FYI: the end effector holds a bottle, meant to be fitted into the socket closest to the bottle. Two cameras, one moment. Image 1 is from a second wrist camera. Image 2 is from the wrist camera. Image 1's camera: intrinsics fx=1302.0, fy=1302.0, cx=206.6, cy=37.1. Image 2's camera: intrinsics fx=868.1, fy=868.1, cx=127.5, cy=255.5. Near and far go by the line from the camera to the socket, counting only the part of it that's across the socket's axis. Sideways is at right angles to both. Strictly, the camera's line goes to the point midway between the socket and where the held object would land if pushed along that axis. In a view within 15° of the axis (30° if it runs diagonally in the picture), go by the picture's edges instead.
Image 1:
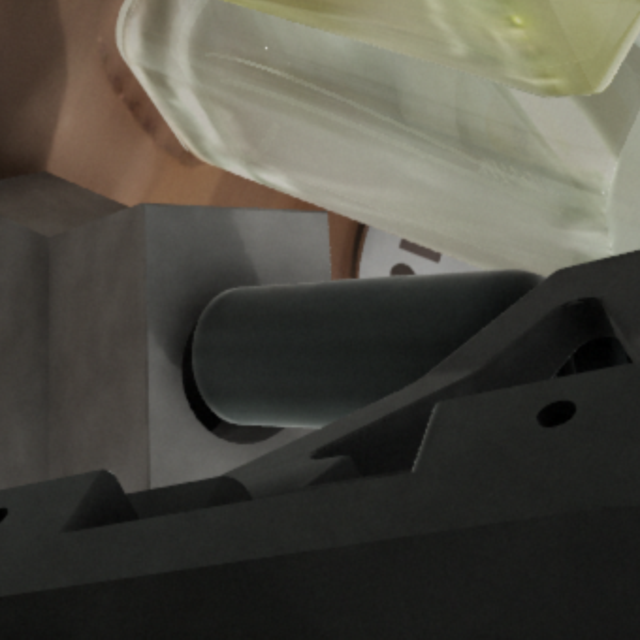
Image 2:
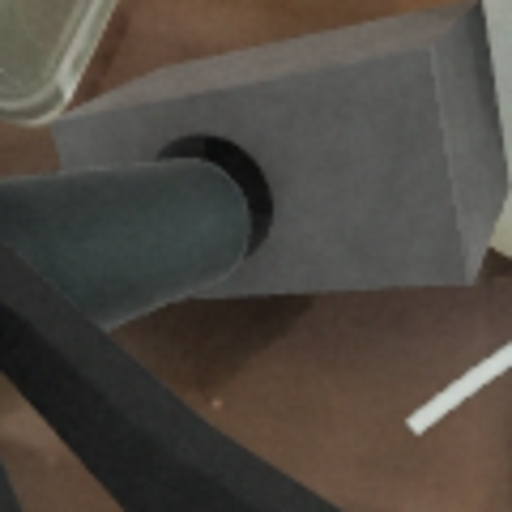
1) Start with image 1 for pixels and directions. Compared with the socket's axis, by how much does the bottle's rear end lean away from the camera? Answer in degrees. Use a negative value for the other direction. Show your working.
If it were straight, the bottle would be seen about 28° from end-on
It's seen about 42° from end-on
Its rear end leans 42 - 28 = 14° away from the camera, so its leading end points towards the camera
=> 14
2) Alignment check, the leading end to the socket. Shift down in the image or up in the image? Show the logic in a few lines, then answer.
Leading end at [236, 355], socket at [244, 371]
Gap along the axis ≈ 2.6 mm
Pushed straight in, it lands at [229, 356]
Its miss has a component of 16.5 px up in the image
Scale that way ≈ 5.74 px/mm
Offset = 16.5 / 5.74 = 2.9 mm
=> down
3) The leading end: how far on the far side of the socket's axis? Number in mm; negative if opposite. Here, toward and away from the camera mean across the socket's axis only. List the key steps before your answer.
Image 1: leading end at [236, 355], socket at [244, 371]
Image 2: leading end at [192, 222], socket at [207, 201]
Let g be the gap along the axis, d the offset away from image 1's camera, and s the offset downward in image 1
s ≈ -2.9 mm
In image 1 it looks -1.1 mm out along the axis: 0.48 g + 0.88 d + 0.01 s = -1.1
In image 2 it looks 4.5 mm out along the axis: 0.52 g - 0.36 d - 0.77 s = 4.5
Solving: g = 2.6 mm, d = -2.6 mm
=> -2.6
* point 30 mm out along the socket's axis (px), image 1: [333, 363]
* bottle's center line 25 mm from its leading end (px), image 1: [339, 354]
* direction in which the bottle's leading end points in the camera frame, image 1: [-0.65, 0.19, 0.73]
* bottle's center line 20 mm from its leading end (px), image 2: [140, 236]
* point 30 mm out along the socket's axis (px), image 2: [129, 266]
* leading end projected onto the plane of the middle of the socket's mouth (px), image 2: [198, 217]
